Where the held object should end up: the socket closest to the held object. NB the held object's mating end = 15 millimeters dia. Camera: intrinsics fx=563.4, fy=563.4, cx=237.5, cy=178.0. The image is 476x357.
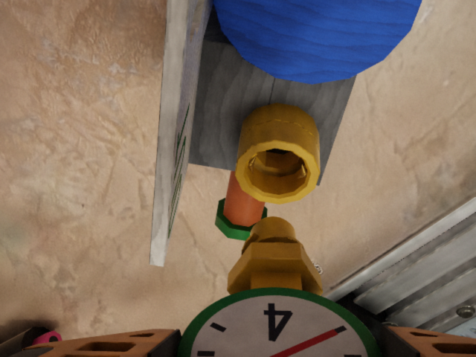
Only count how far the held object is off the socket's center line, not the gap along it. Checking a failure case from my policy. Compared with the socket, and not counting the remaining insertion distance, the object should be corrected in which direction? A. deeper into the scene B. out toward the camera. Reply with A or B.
B
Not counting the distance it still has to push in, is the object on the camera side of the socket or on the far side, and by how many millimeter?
On the far side, 7 mm.
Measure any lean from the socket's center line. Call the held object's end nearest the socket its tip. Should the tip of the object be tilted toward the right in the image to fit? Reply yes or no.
yes
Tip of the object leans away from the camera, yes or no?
Yes
